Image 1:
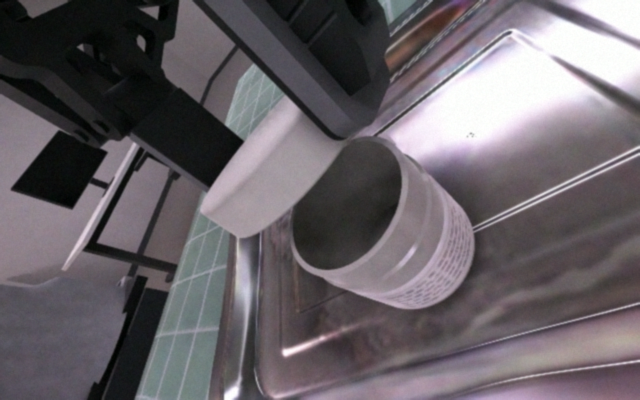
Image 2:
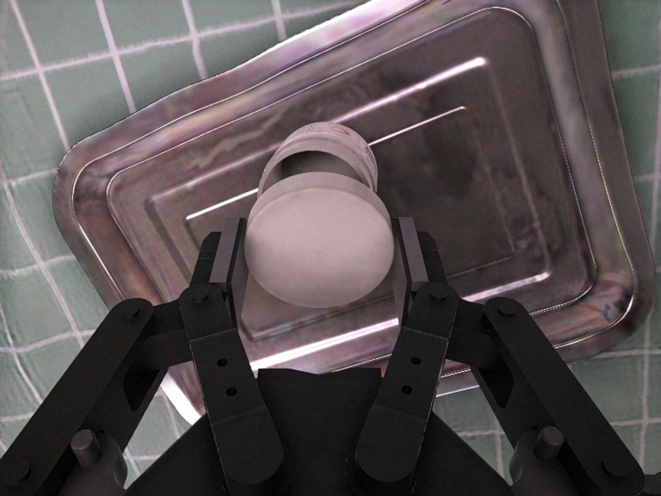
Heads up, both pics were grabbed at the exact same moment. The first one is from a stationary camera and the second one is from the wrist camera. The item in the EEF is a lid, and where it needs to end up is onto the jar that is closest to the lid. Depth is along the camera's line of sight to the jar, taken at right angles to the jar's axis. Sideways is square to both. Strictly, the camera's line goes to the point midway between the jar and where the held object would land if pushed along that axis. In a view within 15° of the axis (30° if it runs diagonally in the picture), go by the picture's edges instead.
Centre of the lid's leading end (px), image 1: (293, 159)
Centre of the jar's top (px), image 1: (338, 200)
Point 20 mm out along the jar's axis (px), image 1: (289, 169)
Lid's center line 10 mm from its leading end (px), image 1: (266, 135)
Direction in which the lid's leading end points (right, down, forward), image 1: [0.70, 0.59, 0.40]
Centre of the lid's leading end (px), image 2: (319, 235)
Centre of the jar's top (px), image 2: (314, 203)
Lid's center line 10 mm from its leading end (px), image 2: (319, 251)
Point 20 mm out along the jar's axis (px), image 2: (307, 221)
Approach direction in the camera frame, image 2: [0.10, -0.40, 0.91]
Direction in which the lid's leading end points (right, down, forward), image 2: [-0.01, -0.60, 0.80]
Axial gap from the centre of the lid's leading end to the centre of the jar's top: 17.0 mm
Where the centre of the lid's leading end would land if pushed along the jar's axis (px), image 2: (324, 218)
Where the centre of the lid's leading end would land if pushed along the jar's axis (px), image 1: (332, 185)

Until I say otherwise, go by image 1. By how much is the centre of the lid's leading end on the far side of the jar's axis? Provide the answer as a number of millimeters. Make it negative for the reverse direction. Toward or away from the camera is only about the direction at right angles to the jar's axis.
6.9

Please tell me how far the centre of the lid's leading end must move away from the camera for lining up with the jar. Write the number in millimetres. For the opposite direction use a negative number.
-6.9

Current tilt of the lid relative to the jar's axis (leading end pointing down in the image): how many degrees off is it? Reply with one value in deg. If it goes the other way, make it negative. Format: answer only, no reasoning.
7

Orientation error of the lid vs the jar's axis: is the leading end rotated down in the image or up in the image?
Down

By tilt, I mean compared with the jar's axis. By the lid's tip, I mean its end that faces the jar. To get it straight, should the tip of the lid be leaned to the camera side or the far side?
Lean it 13° to the far side.

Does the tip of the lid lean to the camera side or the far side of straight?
It leans to the camera side, by 13°.

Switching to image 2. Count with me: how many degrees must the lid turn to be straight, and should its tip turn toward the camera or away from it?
11 degrees, away from the camera.

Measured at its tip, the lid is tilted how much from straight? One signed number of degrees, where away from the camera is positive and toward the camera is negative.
-11°

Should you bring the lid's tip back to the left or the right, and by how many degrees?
The right, 10°

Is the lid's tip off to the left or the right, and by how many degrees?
The left, 10°
